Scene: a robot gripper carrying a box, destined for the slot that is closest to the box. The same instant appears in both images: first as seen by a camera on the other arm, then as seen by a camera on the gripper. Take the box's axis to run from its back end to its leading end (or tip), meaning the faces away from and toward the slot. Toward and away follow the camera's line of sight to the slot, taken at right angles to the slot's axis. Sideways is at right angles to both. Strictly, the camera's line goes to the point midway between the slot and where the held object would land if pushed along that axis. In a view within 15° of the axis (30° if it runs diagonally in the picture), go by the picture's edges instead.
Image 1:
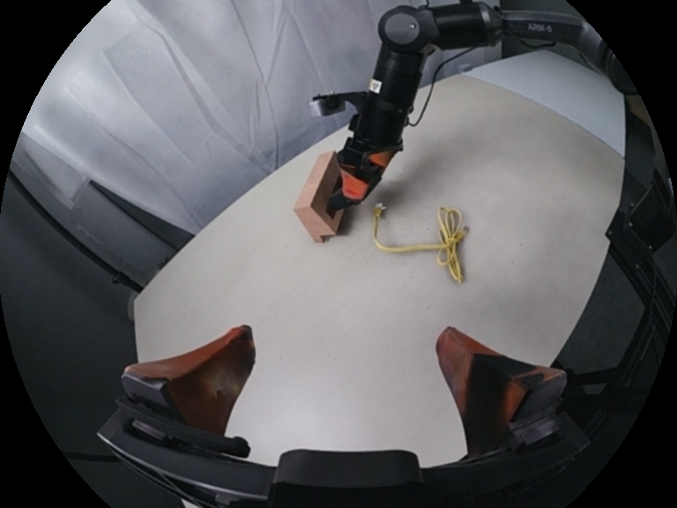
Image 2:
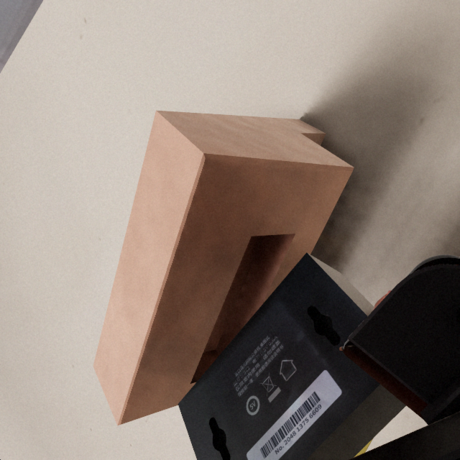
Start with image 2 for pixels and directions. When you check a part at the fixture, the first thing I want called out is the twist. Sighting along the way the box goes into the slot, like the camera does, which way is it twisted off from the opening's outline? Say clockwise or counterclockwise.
clockwise
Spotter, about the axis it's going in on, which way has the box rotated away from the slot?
Clockwise
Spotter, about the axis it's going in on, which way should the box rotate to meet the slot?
Counterclockwise
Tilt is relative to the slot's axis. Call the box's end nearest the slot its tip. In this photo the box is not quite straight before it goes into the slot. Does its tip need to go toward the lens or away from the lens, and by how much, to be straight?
Toward the lens, 10.1°
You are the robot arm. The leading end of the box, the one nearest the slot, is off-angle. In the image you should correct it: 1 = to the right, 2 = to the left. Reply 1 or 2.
2
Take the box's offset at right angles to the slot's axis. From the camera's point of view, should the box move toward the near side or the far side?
Toward the far side.
